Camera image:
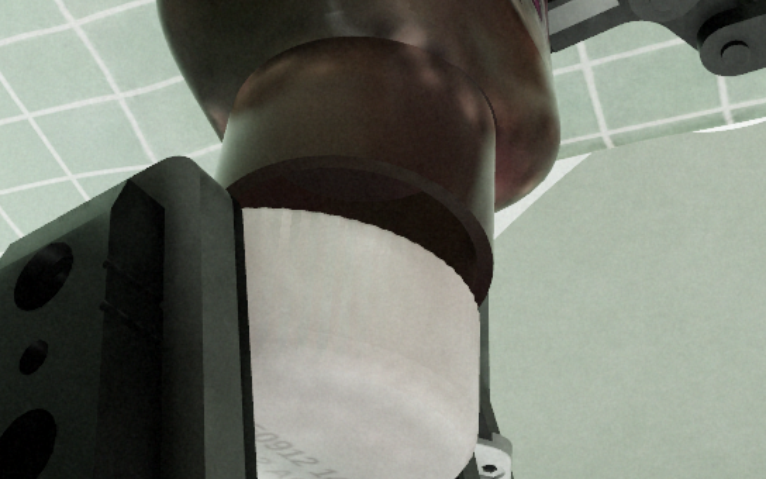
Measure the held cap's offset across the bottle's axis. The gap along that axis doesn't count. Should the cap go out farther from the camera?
No
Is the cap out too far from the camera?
Yes
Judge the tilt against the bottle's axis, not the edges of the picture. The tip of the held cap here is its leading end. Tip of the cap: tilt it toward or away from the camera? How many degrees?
Away, 9°
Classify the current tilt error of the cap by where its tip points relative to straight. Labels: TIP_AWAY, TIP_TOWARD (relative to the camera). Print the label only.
TIP_TOWARD
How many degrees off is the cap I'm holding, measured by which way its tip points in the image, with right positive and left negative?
-2°
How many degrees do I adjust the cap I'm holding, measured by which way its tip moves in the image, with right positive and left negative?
2°
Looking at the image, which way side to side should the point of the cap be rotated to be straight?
Right
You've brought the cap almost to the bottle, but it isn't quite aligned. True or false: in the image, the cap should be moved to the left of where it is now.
False
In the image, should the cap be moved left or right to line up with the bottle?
Right
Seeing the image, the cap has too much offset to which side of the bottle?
The left
